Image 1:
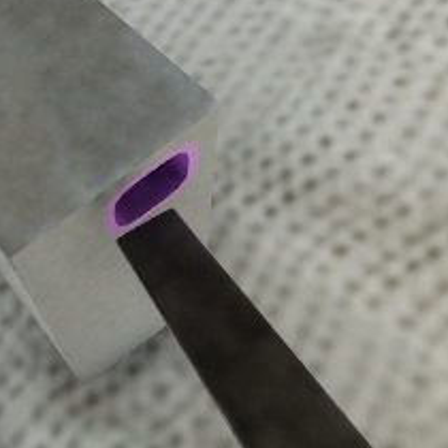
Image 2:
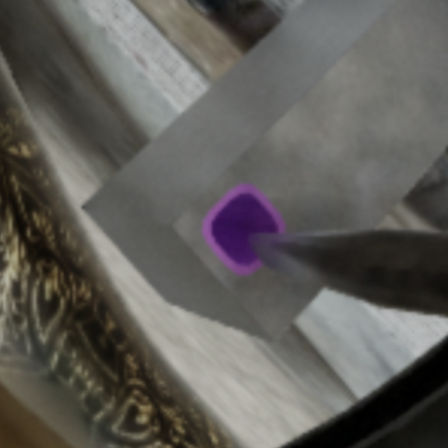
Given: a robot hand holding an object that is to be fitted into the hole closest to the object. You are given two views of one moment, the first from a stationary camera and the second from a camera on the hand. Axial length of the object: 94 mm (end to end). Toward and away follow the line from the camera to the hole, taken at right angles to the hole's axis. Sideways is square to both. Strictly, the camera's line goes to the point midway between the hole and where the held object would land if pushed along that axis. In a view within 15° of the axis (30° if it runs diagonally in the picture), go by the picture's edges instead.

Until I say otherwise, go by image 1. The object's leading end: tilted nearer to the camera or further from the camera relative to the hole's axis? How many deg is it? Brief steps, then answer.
If it were straight, the object would be seen about 74° from end-on
It's seen about 79° from end-on
Its tail end leans 79 - 74 = 5° further from the camera, so its leading end points nearer to the camera
=> Nearer, 5°
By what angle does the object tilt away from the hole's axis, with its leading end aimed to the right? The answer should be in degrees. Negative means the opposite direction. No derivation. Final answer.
+8
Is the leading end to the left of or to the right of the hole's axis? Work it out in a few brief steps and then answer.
Leading end at [144, 224], hole at [152, 190]
Gap along the axis ≈ 2.7 mm
Pushed straight in, it lands at [126, 205]
Its miss has a component of 28.9 px to the left
Scale that way ≈ 9.65 px/mm
Offset = 28.9 / 9.65 = 3.0 mm
=> Left
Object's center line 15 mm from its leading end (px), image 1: [245, 366]
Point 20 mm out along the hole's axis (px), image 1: [314, 356]
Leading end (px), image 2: [261, 251]
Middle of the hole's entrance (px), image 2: [244, 229]
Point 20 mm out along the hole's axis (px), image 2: [311, 240]
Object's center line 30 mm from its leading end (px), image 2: [405, 269]
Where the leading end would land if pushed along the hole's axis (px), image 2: [253, 249]
